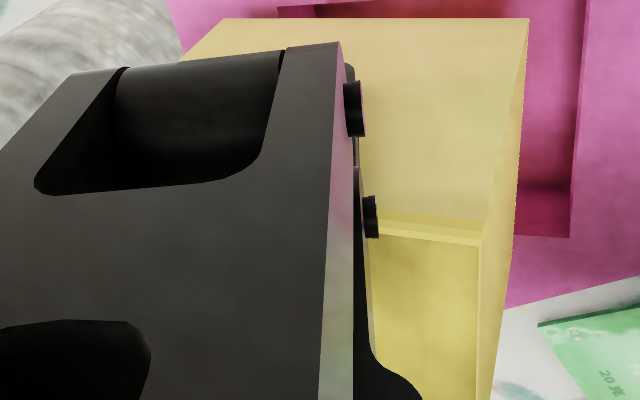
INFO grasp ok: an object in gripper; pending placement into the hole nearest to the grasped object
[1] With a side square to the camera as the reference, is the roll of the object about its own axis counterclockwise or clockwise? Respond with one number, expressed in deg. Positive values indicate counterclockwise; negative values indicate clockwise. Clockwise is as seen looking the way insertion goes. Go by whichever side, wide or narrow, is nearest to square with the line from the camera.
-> 26

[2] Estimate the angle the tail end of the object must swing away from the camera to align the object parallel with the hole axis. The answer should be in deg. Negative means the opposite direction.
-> -1

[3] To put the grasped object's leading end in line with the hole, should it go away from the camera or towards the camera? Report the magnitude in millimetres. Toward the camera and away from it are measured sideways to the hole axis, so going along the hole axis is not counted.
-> towards, 5.1 mm

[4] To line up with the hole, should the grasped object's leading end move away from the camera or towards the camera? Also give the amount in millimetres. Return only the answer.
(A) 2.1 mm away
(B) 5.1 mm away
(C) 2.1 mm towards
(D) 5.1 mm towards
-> D

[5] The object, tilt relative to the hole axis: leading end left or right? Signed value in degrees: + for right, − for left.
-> 1

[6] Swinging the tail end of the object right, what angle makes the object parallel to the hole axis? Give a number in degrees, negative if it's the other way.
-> 1

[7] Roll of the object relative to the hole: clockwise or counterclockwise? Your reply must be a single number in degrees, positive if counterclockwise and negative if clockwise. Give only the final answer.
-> -2

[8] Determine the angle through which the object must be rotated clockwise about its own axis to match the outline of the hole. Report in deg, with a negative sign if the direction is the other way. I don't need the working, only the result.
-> -2
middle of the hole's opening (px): (430, 129)
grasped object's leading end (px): (375, 147)
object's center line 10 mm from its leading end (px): (364, 169)
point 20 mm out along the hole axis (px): (415, 173)
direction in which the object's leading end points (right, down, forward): [0.33, -0.62, 0.71]
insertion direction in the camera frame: [0.31, -0.62, 0.72]

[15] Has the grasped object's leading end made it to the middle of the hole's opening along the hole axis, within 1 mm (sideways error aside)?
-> no
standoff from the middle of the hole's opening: 9.0 mm
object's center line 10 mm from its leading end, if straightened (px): (365, 169)
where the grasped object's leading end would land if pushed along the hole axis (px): (383, 128)
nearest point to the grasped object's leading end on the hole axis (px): (424, 148)
